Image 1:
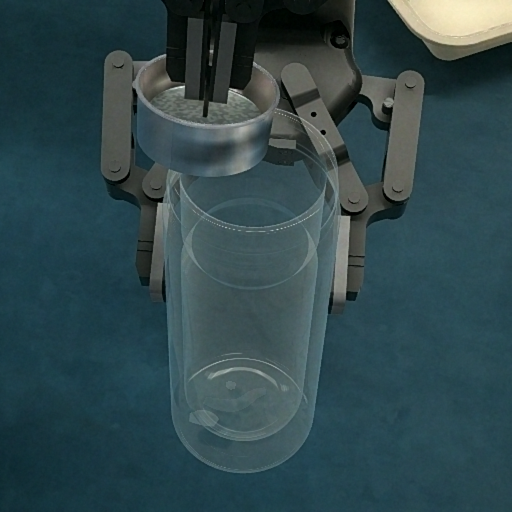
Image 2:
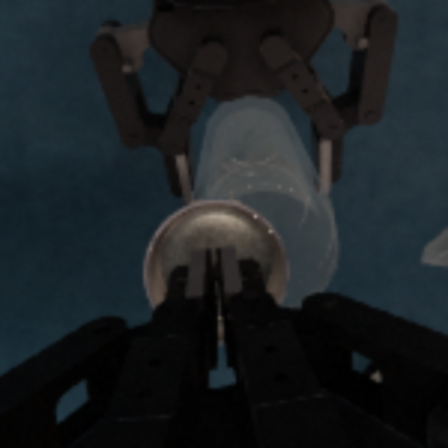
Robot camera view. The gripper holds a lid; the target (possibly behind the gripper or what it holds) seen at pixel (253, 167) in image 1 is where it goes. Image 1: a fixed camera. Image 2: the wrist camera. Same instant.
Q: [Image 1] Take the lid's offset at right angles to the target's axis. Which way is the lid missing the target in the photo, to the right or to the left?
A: It's missing it to the left.
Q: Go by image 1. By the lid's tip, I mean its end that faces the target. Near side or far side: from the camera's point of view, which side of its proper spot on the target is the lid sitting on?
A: Far side
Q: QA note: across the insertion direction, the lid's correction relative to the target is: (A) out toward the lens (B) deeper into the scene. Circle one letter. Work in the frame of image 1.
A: A
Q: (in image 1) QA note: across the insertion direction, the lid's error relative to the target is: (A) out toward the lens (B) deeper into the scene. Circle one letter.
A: B
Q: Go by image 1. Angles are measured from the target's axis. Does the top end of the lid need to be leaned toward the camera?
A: Yes
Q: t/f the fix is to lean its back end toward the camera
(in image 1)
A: true
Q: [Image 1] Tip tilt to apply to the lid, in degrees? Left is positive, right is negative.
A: -4°
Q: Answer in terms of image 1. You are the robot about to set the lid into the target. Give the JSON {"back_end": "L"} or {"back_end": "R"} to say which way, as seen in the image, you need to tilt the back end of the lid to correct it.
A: {"back_end": "L"}
